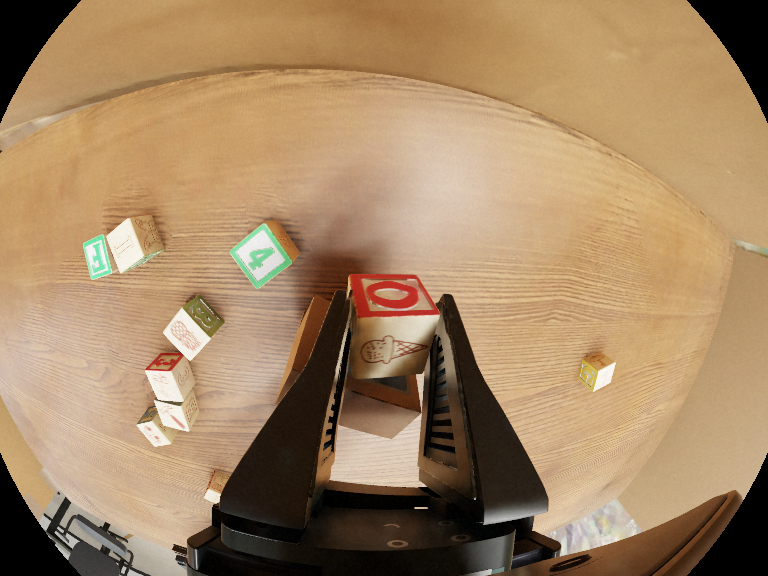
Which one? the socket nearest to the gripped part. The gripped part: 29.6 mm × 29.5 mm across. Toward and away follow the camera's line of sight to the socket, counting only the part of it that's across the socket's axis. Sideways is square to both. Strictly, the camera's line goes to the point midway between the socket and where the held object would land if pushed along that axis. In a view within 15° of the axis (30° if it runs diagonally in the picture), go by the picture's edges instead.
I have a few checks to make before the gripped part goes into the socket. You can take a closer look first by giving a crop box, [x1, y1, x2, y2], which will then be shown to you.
[260, 260, 500, 500]
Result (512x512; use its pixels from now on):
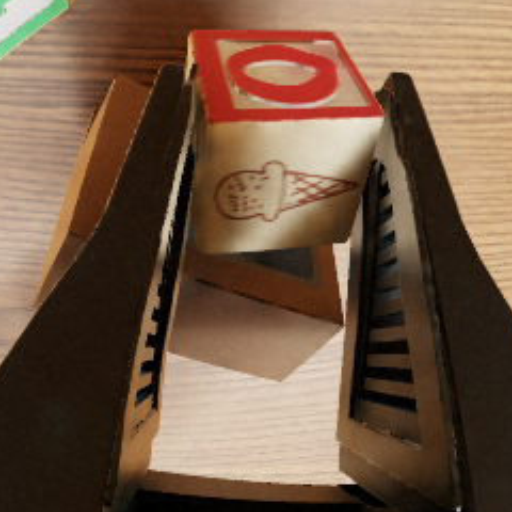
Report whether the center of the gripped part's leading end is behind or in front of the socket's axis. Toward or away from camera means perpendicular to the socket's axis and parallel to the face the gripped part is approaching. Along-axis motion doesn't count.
In front
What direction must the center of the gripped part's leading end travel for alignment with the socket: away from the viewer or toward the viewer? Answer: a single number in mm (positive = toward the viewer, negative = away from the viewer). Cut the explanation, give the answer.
-15.2
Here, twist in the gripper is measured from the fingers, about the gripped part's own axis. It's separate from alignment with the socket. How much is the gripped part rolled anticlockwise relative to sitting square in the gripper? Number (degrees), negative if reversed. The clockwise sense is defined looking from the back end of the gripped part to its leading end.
12
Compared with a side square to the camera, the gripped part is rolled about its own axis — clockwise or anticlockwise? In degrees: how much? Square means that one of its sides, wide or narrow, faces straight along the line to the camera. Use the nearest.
18 degrees anticlockwise
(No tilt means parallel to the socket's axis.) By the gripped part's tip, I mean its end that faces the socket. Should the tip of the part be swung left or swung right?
It should be swung left.
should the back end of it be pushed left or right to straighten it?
right
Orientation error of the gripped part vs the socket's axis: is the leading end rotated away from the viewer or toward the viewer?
Away
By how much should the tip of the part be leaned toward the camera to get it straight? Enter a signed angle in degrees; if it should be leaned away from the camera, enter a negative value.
10°
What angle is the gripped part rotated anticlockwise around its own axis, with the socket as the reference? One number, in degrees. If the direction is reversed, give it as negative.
10
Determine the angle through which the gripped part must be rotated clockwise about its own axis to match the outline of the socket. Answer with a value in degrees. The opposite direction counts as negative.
10
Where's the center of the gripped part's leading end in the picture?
[260, 196]
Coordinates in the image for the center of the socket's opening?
[245, 203]
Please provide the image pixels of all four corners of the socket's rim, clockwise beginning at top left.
[183, 130], [303, 179], [314, 282], [170, 232]
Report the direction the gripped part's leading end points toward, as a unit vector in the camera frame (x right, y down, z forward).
[-0.12, 0.86, 0.50]
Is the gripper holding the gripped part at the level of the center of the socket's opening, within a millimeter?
No
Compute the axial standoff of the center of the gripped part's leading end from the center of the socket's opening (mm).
15.5
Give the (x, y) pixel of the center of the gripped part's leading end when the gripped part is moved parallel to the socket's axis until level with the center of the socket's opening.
[226, 242]
